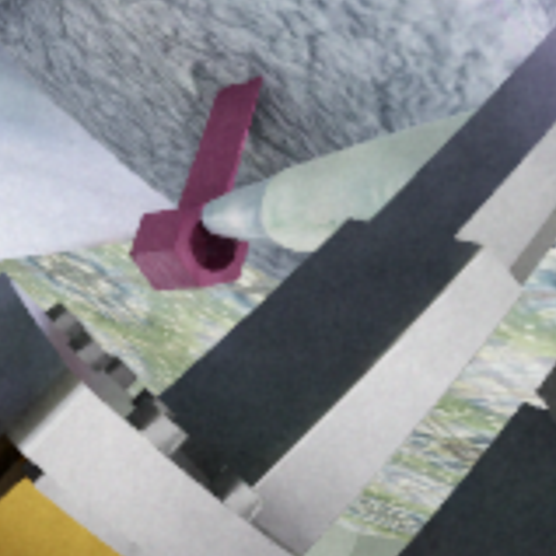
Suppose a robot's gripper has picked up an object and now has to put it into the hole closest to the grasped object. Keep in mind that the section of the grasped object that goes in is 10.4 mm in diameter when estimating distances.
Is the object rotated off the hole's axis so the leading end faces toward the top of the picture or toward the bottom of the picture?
Up
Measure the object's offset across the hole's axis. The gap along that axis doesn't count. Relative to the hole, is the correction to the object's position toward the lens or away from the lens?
Toward the lens
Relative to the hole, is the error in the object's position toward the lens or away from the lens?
Away from the lens
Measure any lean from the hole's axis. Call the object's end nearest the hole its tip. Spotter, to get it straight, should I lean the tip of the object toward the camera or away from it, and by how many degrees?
Toward the camera, 9°
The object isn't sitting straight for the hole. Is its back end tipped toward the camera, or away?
Toward
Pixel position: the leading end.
(217, 217)
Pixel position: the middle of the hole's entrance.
(213, 244)
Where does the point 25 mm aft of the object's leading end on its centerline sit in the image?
(274, 213)
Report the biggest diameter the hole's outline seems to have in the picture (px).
55
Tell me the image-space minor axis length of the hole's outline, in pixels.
46
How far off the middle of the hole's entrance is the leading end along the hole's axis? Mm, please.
0.7 mm
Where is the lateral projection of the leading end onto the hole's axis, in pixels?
(215, 243)
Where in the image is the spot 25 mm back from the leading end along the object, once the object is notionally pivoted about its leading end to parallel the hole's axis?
(289, 203)
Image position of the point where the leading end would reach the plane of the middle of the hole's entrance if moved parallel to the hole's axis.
(215, 217)
